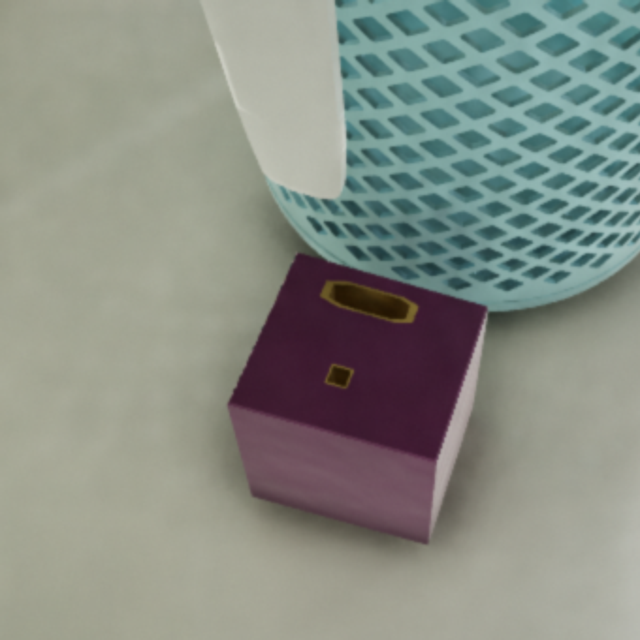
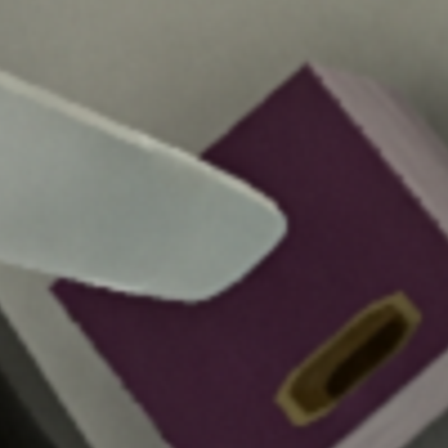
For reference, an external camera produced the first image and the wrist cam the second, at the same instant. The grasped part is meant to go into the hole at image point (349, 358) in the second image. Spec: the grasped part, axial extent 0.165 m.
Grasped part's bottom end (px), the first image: [307, 187]
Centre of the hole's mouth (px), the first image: [369, 301]
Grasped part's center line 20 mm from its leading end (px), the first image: [285, 97]
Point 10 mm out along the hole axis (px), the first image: [368, 263]
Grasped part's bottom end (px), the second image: [246, 257]
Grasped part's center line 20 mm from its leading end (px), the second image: [135, 216]
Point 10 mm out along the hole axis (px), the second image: [320, 361]
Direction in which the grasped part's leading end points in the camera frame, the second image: [0.34, 0.26, 0.90]
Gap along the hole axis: 3.27 cm
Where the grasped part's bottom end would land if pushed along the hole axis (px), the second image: [349, 260]
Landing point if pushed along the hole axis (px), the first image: [320, 326]
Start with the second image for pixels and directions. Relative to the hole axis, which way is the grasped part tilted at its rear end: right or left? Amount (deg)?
7.2 degrees left
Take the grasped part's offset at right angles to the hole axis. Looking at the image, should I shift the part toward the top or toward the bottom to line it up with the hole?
Shift it toward the bottom of the image.
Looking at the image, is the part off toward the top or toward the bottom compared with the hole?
It's off toward the top of the image.
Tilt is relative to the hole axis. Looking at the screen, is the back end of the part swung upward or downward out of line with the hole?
upward
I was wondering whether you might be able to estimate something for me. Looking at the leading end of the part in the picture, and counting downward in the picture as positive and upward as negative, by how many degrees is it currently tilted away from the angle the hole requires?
+7.5°
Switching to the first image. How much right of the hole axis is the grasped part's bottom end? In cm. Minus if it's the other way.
-0.71
